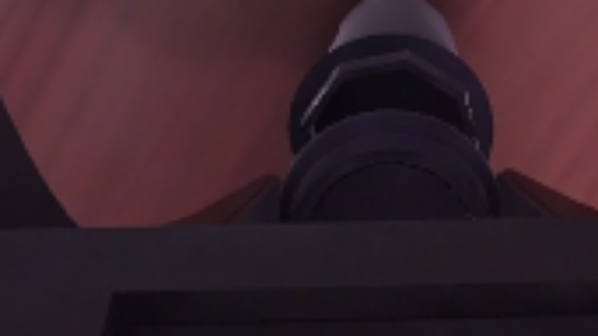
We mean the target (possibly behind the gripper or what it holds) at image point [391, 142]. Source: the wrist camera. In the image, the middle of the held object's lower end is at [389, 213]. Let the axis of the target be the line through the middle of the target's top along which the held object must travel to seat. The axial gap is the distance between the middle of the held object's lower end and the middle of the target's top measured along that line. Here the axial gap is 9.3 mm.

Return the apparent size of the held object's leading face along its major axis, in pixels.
225 px
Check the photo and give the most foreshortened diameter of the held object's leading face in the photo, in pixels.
202 px
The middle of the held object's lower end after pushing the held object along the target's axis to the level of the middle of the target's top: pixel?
[391, 181]
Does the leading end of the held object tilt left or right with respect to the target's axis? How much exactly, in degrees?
Left, 2.0°
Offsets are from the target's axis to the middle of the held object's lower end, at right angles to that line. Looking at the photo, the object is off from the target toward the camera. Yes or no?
No
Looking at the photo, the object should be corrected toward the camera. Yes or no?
Yes
